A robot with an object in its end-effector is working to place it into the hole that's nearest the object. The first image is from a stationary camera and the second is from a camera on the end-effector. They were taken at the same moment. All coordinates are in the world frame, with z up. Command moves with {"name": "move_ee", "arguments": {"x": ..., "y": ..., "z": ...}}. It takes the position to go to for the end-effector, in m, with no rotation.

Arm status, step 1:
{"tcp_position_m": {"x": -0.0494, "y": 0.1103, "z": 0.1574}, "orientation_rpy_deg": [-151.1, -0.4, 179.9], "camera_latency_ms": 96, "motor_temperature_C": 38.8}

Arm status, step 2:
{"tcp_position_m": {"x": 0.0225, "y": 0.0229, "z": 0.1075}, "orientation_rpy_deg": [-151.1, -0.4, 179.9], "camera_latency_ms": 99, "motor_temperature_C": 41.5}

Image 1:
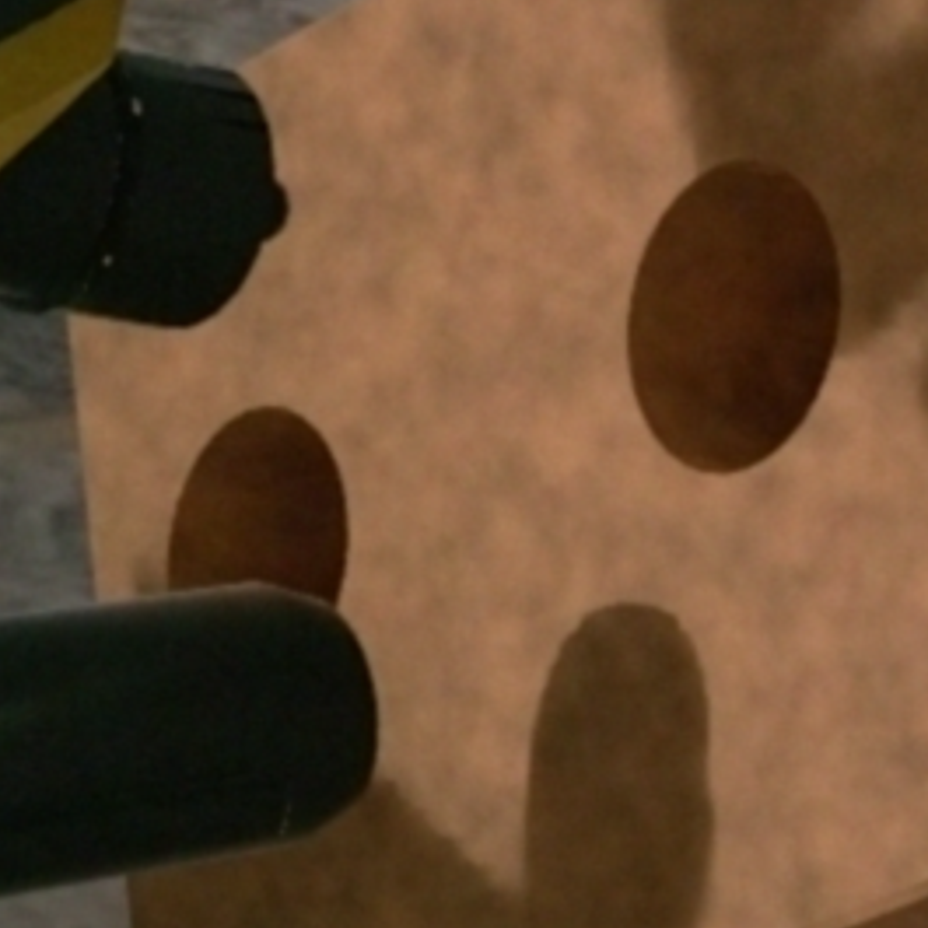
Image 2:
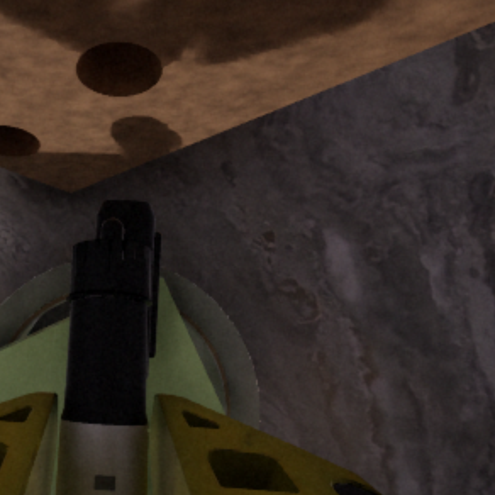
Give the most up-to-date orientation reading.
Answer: [-151.1, -0.4, 179.9]

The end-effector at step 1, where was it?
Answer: {"x": -0.0494, "y": 0.1103, "z": 0.1574}
